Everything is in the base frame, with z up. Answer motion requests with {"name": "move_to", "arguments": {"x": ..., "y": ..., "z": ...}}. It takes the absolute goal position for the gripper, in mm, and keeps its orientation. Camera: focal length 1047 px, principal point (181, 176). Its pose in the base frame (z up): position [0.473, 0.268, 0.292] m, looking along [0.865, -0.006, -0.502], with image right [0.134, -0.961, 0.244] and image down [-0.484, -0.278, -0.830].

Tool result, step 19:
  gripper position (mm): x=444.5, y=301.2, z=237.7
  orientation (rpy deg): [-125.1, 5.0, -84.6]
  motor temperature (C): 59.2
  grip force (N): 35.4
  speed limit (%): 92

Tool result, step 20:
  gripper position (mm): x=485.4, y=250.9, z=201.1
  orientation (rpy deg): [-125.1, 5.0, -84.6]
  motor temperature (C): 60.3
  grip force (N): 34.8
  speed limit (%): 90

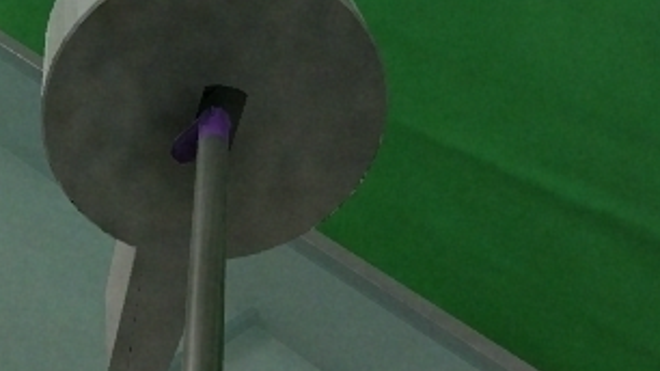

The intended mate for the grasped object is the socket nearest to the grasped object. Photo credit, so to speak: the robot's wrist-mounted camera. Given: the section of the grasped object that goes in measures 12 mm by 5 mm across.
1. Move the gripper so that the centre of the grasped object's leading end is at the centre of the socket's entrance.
{"name": "move_to", "arguments": {"x": 488.2, "y": 248.5, "z": 201.9}}
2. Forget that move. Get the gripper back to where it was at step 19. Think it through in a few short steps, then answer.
Now at x=485.4, y=250.9, z=201.1
Move by x=-40.9, y=50.3, z=36.6
x: 485.4 - 40.9 = 444.5
y: 250.9 + 50.3 = 301.2
z: 201.1 + 36.6 = 237.7
Answer: {"name": "move_to", "arguments": {"x": 444.5, "y": 301.2, "z": 237.7}}
